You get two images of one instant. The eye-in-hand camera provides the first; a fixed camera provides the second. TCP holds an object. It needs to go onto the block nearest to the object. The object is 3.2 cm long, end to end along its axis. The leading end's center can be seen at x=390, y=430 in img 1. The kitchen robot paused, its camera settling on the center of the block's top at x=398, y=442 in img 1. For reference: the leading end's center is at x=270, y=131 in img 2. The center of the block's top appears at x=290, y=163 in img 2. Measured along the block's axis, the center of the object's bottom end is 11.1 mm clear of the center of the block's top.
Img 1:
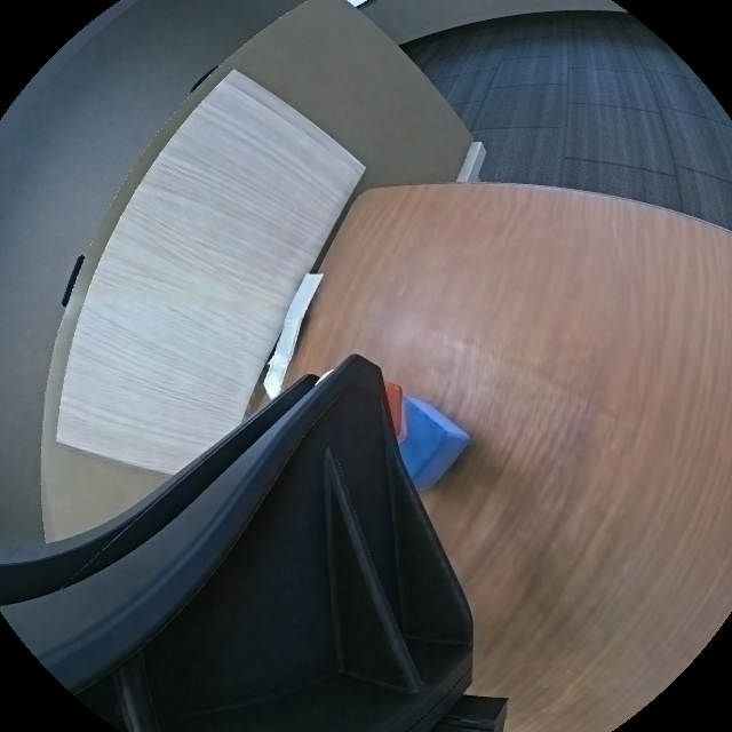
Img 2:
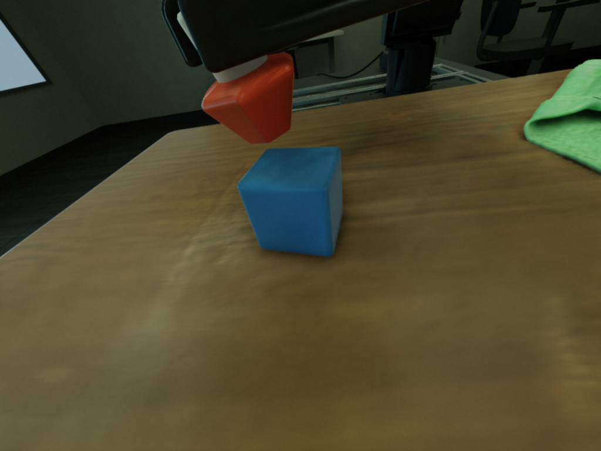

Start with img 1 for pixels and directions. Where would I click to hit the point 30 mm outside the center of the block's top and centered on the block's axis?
x=350, y=435

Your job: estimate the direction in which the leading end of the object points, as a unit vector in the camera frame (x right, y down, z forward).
[0.59, 0.46, 0.66]

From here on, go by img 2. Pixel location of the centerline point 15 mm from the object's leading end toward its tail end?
x=247, y=80

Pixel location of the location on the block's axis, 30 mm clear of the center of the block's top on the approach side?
x=269, y=56

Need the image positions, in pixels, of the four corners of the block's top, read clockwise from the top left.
x=265, y=147, x=341, y=144, x=326, y=187, x=232, y=184

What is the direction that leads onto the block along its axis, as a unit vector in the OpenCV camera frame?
[0.15, 0.75, 0.65]

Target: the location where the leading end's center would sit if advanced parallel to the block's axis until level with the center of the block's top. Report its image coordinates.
x=278, y=163

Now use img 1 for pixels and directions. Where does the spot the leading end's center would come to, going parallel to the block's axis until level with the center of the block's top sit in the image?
x=405, y=432

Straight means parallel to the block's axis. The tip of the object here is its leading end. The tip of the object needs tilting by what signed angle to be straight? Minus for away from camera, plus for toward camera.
-4°

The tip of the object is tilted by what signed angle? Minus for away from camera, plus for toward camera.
+4°

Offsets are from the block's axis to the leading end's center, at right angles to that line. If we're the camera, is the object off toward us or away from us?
toward us

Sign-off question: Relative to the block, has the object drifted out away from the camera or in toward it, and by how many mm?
In toward the camera, 2 mm

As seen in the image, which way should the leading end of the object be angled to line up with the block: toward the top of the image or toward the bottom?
top

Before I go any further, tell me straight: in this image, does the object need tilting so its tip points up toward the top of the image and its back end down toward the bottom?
Yes
